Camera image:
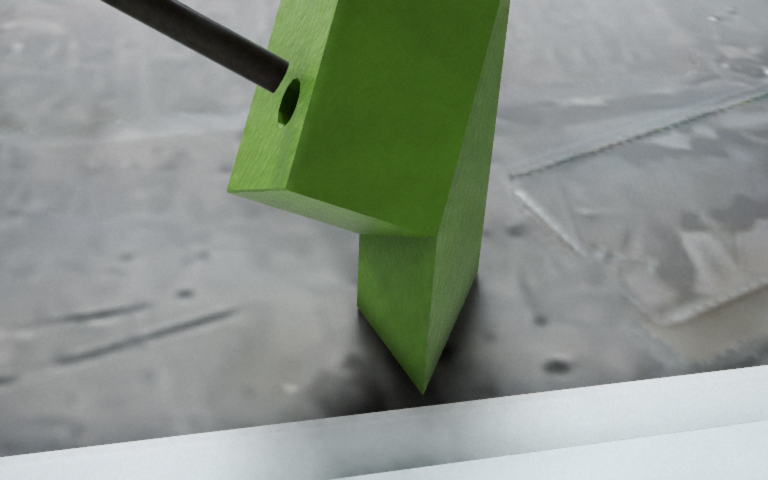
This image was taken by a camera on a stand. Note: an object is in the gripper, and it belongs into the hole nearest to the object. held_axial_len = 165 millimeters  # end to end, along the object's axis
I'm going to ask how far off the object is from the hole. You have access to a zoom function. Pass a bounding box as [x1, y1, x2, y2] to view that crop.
[150, 0, 350, 200]
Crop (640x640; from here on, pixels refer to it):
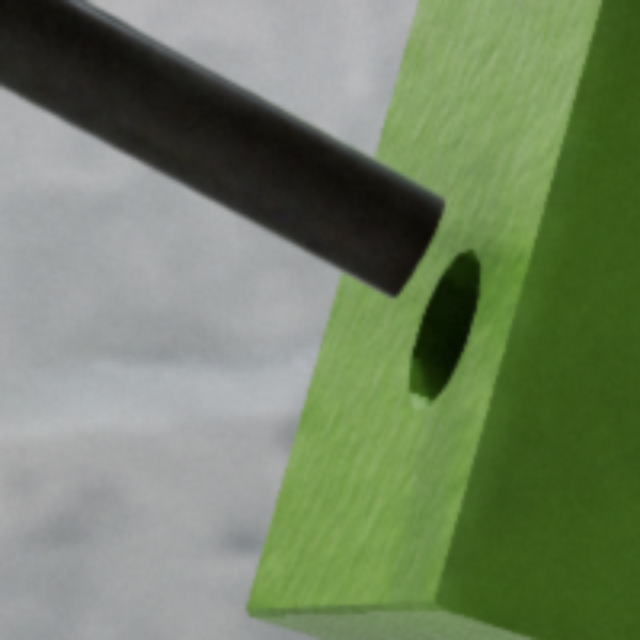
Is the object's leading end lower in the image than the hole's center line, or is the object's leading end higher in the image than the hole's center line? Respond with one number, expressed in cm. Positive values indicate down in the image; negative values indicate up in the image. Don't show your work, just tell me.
-0.41
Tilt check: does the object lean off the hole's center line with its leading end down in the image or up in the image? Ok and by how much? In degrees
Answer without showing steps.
down, 8.8 degrees
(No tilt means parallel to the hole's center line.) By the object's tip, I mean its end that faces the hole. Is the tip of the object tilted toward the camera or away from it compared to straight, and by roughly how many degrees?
Toward the camera, 9.0°
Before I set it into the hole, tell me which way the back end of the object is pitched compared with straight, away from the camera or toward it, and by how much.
Away from the camera by 9.0°
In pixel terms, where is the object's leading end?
(419, 248)
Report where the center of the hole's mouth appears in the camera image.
(444, 329)
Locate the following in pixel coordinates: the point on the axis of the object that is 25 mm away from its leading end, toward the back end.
(41, 42)
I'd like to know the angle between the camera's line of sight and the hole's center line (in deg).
73.1 degrees
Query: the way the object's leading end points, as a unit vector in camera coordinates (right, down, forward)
[0.86, 0.44, 0.26]
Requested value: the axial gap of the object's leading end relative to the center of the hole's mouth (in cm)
0.35 cm
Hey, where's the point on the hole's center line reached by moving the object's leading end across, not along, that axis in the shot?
(391, 311)
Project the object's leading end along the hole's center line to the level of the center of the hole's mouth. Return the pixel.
(471, 267)
